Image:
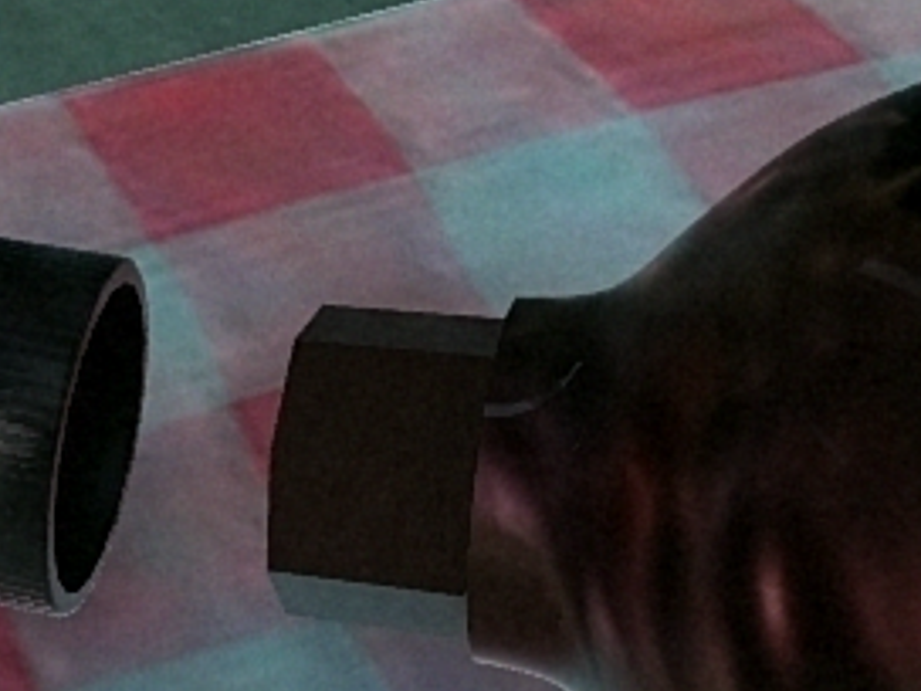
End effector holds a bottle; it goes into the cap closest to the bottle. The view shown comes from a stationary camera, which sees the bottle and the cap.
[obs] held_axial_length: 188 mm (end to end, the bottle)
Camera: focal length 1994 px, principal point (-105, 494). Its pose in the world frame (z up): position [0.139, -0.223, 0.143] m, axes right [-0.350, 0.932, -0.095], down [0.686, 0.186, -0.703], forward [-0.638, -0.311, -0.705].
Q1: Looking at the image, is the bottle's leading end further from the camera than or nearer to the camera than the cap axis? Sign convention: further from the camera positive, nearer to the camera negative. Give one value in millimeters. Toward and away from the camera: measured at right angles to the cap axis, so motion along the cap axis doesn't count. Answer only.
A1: -0.9
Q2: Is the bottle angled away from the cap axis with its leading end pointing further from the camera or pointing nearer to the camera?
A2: Further
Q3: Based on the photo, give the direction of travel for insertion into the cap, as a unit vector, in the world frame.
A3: [0.00, -1.00, 0.00]
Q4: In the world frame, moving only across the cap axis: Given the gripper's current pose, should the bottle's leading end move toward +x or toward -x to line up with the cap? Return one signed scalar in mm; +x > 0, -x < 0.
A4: 0.2
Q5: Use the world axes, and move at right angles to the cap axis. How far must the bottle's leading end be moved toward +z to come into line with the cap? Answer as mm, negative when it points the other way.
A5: -1.5
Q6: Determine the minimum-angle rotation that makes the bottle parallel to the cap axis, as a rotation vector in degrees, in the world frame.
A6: [-7, 0, 0]
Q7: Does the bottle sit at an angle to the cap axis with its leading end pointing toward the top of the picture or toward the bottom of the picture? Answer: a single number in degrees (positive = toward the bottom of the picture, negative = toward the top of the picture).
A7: 4.3
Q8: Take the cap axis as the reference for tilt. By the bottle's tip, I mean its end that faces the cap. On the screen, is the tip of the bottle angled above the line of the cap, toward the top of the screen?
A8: No
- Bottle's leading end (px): (303, 459)
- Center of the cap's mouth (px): (101, 439)
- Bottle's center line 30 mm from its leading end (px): (733, 503)
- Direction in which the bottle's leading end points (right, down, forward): [-0.91, -0.11, 0.40]
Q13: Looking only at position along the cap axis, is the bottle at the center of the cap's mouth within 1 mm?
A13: No
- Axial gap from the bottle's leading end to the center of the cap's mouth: 15.8 mm
